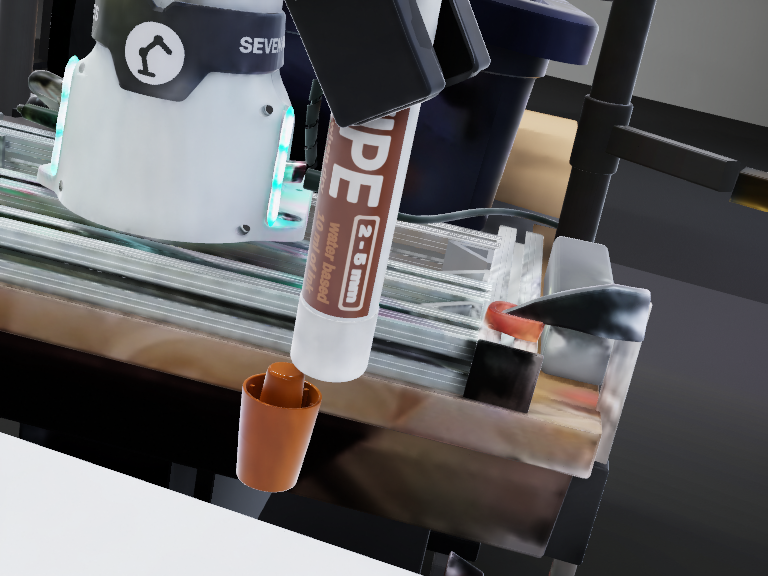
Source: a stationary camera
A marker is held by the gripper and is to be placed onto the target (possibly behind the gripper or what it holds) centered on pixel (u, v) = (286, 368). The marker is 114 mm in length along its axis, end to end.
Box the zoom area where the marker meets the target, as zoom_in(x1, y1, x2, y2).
zoom_in(240, 230, 460, 450)
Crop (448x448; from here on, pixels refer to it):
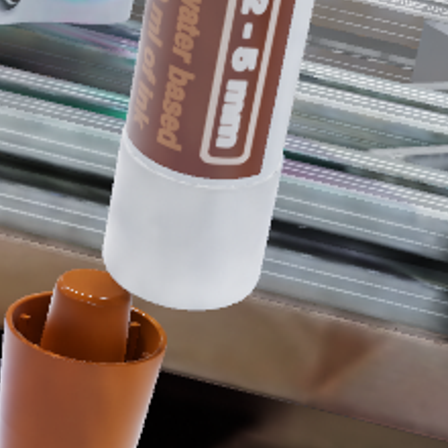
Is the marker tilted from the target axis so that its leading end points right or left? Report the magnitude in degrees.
1° right
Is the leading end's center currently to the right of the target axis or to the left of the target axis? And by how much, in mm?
9.1 mm right
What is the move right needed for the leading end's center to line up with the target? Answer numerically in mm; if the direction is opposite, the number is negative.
-9.1
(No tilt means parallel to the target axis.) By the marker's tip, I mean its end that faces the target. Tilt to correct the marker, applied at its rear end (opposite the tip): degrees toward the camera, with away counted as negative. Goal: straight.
-11°
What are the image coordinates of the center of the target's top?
(95, 282)
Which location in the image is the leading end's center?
(180, 264)
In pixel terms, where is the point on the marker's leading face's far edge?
(187, 221)
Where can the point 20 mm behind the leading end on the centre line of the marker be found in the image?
(209, 113)
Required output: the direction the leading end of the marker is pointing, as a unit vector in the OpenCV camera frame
[-0.18, 0.85, 0.50]
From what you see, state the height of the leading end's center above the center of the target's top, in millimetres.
4.4
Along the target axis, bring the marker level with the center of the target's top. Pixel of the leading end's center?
(174, 299)
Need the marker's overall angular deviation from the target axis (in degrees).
11
